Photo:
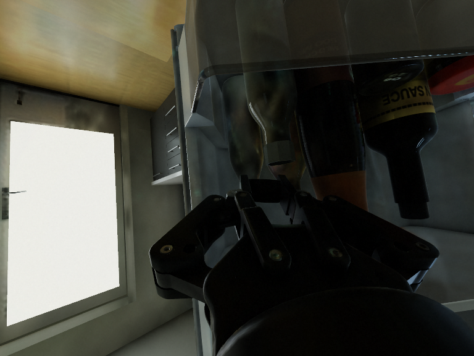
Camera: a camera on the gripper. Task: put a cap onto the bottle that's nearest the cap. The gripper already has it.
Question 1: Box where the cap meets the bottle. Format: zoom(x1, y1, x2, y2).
zoom(200, 130, 310, 240)
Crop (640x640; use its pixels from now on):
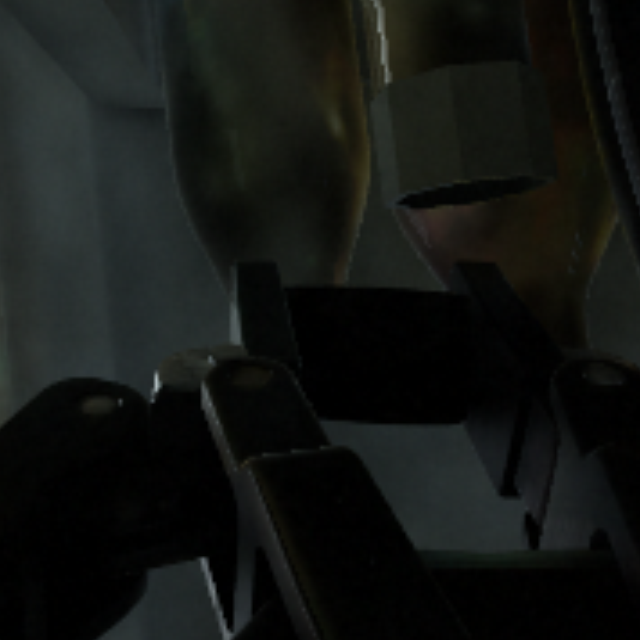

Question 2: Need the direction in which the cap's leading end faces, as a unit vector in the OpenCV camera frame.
[0.05, -1.00, 0.04]

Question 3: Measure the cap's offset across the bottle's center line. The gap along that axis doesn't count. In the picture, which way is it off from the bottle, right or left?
left

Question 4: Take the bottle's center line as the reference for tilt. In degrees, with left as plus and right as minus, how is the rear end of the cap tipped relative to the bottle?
+10°

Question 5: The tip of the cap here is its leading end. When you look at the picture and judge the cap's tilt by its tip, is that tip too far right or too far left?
The tip is too far right.

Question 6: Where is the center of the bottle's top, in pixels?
[468, 194]

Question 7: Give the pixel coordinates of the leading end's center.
[373, 291]

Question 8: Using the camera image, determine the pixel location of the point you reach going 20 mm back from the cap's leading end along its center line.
[368, 417]

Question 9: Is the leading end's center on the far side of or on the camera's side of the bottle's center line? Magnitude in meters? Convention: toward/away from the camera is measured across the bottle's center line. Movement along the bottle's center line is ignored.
Hard to tell from this view: somewhere between 0.0020 m to the far side and 0.0180 m to the far side. I'd look again from closer, or from another side.

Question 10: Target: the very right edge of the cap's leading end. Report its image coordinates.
[474, 295]

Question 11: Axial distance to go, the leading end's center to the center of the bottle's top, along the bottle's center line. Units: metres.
0.0121 m

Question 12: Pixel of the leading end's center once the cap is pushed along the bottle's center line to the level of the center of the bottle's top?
[363, 216]
